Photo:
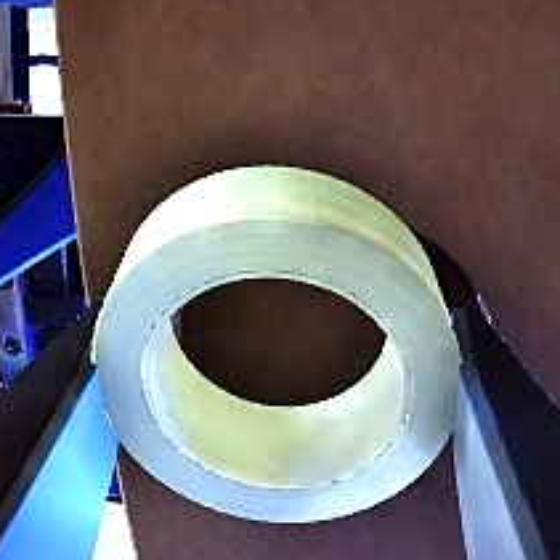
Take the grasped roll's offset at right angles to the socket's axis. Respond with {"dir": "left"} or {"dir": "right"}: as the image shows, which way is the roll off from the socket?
{"dir": "left"}

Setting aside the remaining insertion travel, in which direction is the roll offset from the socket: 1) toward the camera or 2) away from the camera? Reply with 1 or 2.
1

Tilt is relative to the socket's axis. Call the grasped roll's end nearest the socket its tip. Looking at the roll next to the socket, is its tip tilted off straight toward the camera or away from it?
Its tip is tilted off toward the camera.

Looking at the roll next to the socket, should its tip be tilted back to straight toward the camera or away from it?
Its tip should be tilted back away from the camera.

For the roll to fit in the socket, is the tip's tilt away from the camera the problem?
No
